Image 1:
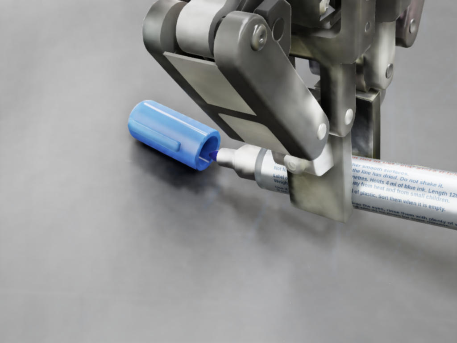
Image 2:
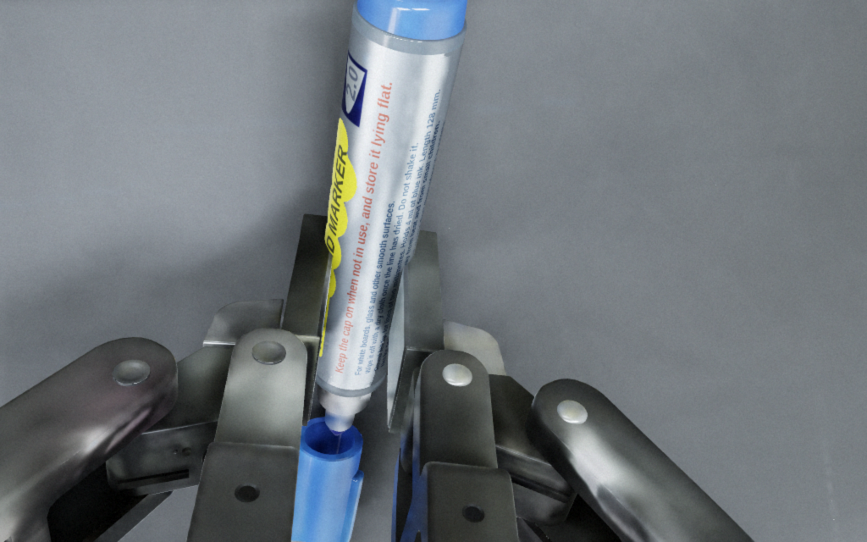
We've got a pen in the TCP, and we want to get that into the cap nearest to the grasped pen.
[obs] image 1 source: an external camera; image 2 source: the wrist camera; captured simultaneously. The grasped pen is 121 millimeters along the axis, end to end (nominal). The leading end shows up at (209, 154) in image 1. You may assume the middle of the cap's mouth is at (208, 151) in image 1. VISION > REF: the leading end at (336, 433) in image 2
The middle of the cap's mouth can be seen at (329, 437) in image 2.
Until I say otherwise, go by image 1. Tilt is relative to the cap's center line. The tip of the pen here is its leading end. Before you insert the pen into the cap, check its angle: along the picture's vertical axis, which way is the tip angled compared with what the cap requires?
Down

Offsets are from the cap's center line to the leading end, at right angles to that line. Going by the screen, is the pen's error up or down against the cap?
The error is down on the screen.

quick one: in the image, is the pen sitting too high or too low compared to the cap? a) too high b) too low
b

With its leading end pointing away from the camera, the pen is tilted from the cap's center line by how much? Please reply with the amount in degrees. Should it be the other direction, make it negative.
13

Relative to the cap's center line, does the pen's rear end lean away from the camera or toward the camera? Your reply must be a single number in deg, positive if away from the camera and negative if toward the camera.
-13

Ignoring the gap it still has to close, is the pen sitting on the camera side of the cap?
Yes

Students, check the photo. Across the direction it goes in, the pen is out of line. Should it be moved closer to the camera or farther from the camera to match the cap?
Farther
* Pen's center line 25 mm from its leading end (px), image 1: (262, 164)
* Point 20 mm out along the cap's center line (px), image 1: (250, 171)
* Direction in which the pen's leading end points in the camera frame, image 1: [-0.81, -0.16, 0.57]
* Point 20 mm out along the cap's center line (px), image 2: (339, 373)
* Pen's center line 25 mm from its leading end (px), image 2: (347, 373)
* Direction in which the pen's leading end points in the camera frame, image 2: [-0.19, 0.71, 0.67]
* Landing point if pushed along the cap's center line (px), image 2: (335, 438)
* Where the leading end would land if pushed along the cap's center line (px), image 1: (205, 152)
